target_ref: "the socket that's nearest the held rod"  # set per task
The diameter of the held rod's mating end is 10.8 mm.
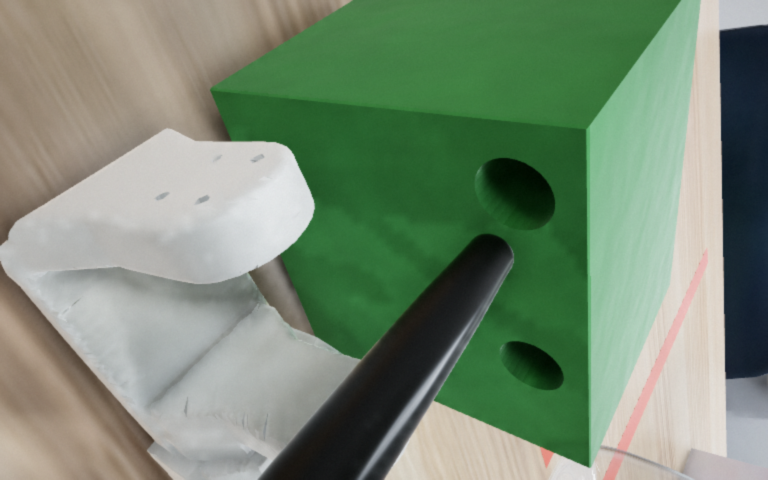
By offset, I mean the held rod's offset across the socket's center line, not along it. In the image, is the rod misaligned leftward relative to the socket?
No
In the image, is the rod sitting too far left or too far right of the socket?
Right
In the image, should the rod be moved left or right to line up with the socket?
Left
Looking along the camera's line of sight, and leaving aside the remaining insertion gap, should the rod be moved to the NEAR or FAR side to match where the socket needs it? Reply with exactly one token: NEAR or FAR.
NEAR
